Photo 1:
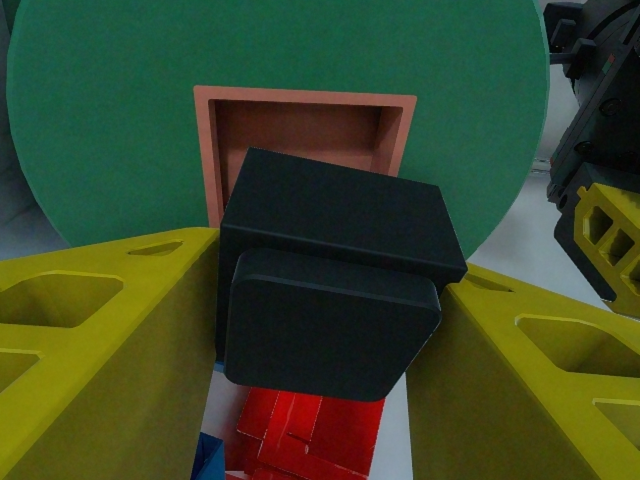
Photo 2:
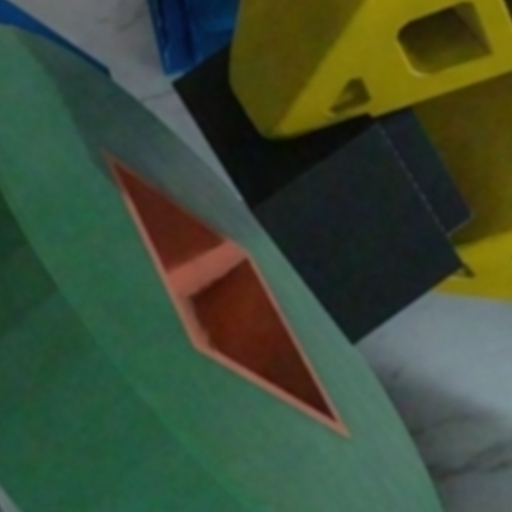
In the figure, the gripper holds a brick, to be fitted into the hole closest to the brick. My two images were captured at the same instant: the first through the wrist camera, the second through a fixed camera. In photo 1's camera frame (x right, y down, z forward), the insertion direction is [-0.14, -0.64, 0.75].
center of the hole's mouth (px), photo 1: (303, 187)
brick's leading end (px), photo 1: (325, 238)
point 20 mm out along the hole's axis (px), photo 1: (317, 255)
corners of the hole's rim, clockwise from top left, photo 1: (207, 98), (404, 106), (370, 248), (222, 252)
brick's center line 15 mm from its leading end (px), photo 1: (322, 301)
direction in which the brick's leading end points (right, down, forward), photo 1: [0.04, -0.67, 0.75]
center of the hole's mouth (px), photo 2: (225, 293)
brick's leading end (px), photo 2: (260, 213)
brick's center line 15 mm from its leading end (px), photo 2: (349, 150)
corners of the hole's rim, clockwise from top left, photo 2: (112, 161), (246, 256), (338, 423), (198, 340)
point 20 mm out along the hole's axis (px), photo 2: (335, 200)
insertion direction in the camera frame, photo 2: [-0.76, 0.65, 0.08]
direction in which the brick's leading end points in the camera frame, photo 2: [-0.82, 0.57, -0.07]
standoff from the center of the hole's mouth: 10.8 mm
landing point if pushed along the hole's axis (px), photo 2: (201, 262)
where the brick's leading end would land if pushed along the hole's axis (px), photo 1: (317, 205)
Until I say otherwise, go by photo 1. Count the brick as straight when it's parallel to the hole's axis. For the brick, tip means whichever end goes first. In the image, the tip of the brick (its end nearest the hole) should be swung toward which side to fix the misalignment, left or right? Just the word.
left
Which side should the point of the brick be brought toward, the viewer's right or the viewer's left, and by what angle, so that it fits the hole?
The viewer's left, 10°
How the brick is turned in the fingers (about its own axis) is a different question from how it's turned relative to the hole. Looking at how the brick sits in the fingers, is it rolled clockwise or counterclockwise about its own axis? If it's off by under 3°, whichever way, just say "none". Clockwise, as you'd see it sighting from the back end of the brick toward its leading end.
clockwise
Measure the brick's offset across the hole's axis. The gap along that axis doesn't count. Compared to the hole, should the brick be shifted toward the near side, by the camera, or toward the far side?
Toward the near side, 5.0 mm.
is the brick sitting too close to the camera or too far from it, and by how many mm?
too far from the camera, 5.0 mm
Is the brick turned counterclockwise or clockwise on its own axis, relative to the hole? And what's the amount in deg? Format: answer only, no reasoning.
7° clockwise
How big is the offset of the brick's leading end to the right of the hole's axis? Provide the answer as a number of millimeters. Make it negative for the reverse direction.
+1.9
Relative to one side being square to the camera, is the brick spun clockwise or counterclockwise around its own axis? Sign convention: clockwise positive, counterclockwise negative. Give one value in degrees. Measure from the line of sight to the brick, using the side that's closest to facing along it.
+11
